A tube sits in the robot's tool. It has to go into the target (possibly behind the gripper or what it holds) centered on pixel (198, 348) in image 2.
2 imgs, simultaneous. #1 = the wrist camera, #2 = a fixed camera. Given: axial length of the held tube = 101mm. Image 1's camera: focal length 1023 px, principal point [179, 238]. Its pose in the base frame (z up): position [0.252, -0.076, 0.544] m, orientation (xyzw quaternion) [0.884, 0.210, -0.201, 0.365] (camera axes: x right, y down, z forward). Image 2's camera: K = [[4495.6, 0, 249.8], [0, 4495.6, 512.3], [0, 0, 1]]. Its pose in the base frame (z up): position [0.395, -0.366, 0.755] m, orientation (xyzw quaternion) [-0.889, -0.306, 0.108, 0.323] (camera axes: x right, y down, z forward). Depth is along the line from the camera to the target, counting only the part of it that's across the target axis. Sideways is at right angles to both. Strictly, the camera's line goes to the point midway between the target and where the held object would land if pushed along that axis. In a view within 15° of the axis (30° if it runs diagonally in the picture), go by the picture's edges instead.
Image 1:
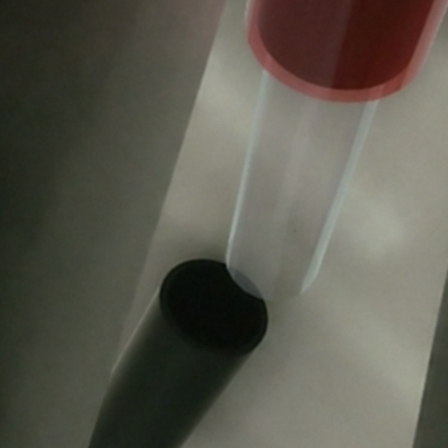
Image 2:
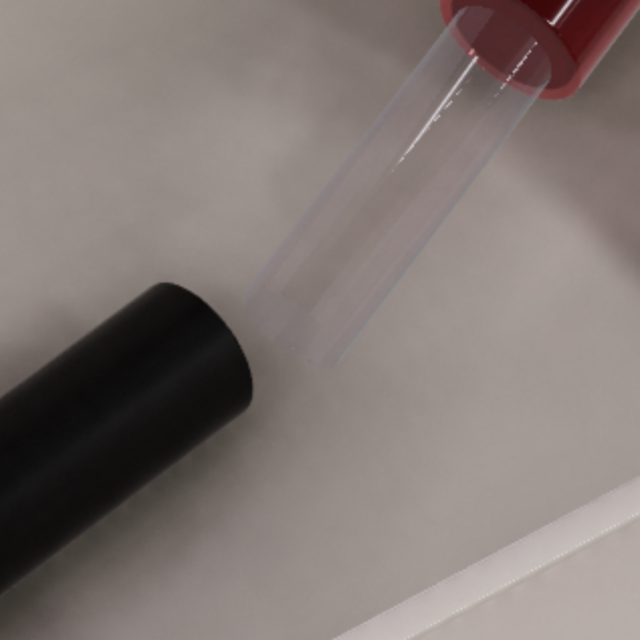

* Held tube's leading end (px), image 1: [271, 260]
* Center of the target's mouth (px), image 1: [215, 305]
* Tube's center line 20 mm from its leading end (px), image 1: [303, 149]
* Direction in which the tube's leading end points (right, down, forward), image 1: [-0.07, 0.53, 0.84]
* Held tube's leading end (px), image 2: [290, 328]
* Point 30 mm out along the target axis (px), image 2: [439, 168]
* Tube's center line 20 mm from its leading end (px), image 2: [418, 161]
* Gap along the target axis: 8.9 mm
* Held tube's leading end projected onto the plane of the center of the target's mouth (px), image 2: [217, 383]
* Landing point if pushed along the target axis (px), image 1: [242, 303]
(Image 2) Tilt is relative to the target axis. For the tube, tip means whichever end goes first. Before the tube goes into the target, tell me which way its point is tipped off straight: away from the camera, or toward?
Away
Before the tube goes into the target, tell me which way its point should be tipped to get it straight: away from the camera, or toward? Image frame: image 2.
Toward
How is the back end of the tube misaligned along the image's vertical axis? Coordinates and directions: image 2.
Tilted up
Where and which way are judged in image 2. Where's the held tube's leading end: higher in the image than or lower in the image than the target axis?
Lower
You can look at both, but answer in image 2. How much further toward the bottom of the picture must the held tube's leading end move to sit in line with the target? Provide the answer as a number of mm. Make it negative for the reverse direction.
-3.3
